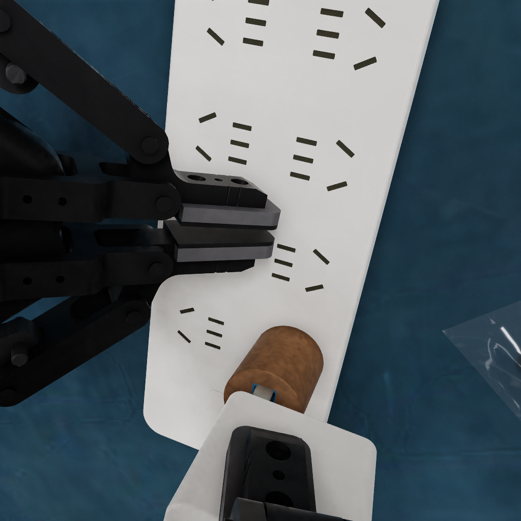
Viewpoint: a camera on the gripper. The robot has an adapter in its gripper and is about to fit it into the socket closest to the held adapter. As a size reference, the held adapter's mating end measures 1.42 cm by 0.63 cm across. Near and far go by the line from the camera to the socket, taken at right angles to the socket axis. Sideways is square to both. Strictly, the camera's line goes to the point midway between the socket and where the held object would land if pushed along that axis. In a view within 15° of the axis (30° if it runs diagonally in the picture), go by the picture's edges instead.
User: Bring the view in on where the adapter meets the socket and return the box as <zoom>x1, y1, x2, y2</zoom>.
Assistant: <zoom>230, 340, 330, 440</zoom>
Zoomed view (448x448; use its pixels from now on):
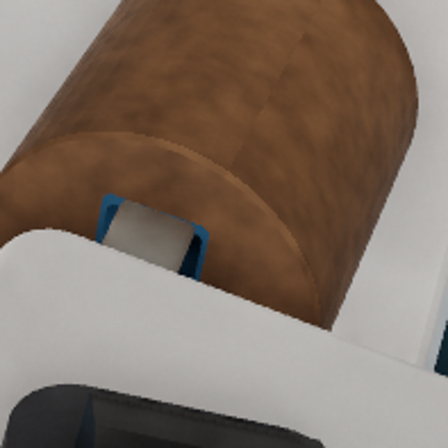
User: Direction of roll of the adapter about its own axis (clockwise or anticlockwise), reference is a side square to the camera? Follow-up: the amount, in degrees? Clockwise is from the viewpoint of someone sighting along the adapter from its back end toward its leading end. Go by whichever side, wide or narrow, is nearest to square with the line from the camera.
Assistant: 6 deg anticlockwise
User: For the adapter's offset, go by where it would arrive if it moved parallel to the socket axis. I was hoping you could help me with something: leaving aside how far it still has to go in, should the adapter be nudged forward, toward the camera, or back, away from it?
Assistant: back
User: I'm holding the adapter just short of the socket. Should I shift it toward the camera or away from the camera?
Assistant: I should shift it away from the camera.
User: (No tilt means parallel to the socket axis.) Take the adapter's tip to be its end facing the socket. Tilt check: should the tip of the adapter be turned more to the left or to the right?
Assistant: right
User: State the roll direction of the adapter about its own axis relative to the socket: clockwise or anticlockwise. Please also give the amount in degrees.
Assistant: 4 deg clockwise
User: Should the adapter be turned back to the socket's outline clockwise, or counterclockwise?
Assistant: counterclockwise
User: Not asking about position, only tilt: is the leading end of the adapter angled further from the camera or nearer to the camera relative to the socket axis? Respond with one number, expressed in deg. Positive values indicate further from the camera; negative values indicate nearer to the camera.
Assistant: 4
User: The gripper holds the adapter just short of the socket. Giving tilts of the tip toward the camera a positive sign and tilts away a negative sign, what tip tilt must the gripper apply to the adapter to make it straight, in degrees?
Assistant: +4°
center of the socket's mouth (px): [139, 297]
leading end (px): [139, 279]
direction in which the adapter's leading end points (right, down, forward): [0.26, -0.31, 0.91]
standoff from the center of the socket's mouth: 3 mm
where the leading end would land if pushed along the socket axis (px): [152, 256]
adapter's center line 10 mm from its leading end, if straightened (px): [96, 354]
